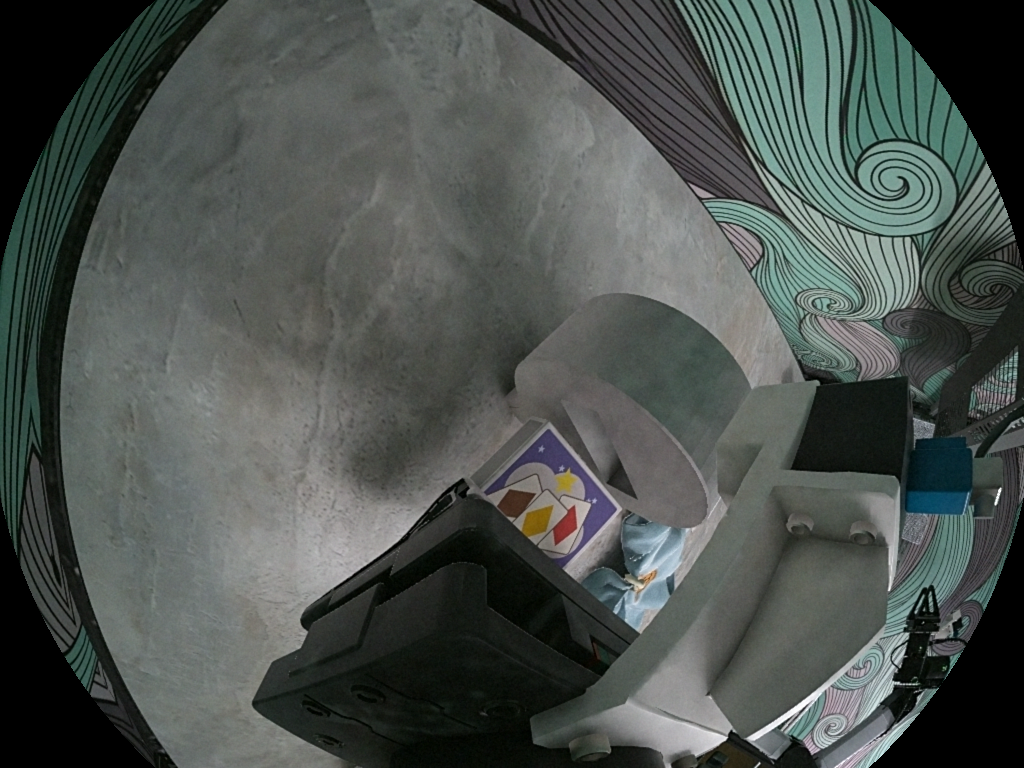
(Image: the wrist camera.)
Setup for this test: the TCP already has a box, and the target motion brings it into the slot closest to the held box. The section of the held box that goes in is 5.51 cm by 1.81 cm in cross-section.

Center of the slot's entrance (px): [602, 454]
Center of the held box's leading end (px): [579, 463]
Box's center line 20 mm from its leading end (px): [547, 497]
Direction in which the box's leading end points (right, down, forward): [0.71, -0.67, 0.23]
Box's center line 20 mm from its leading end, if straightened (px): [548, 497]
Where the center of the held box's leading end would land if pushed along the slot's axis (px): [587, 454]

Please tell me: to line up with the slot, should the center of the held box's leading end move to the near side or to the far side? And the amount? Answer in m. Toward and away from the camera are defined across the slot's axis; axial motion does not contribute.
0.0140 m to the near side

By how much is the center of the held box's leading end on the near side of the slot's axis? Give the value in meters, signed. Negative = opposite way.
-0.0140

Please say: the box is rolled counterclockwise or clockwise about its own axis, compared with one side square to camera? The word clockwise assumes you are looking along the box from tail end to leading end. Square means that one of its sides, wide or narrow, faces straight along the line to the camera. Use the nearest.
Clockwise

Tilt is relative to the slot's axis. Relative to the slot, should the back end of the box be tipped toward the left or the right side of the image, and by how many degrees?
Toward the right side, 2 degrees

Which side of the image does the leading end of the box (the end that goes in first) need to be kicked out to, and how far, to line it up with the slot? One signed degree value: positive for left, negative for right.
2°

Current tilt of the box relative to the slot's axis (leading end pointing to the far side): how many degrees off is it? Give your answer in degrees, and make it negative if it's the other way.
-4

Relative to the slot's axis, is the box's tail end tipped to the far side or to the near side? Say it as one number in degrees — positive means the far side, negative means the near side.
4

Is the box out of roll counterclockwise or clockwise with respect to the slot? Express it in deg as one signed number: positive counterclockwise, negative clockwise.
19
